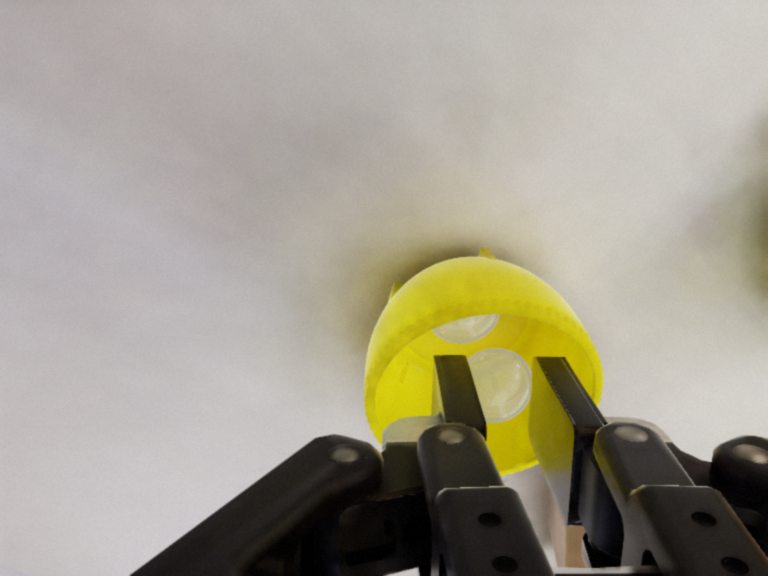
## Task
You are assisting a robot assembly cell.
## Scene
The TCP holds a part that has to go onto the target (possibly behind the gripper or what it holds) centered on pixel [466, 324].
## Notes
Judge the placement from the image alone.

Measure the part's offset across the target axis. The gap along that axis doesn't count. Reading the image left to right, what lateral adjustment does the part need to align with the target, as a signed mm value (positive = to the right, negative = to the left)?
-2.8 mm

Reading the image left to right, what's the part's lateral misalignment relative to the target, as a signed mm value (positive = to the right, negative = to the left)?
+2.8 mm

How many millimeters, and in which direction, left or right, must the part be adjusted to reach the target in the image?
2.8 mm, left

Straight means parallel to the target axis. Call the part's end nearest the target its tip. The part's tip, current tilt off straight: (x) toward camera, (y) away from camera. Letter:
y
